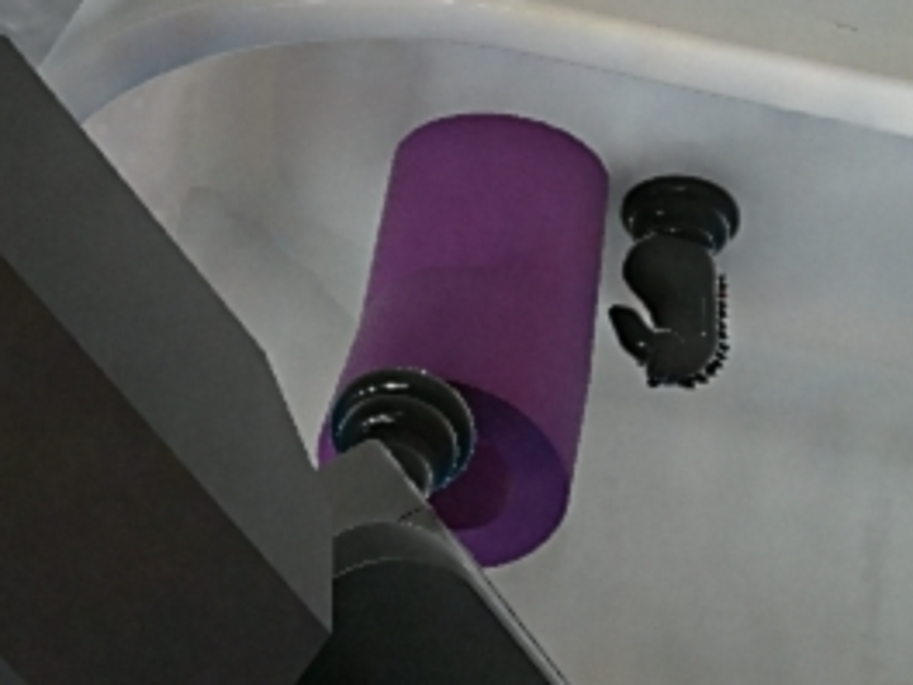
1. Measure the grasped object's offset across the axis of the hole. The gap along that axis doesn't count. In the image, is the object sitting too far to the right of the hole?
No
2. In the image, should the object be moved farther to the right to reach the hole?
Yes
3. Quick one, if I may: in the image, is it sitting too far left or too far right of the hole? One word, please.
left
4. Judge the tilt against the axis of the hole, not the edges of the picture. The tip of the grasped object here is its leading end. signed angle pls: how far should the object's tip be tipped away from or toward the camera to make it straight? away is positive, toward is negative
-3°
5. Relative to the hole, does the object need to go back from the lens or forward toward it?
Back from the lens, 12 mm.
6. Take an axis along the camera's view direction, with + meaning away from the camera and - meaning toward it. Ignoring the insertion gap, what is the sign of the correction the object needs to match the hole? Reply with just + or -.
+
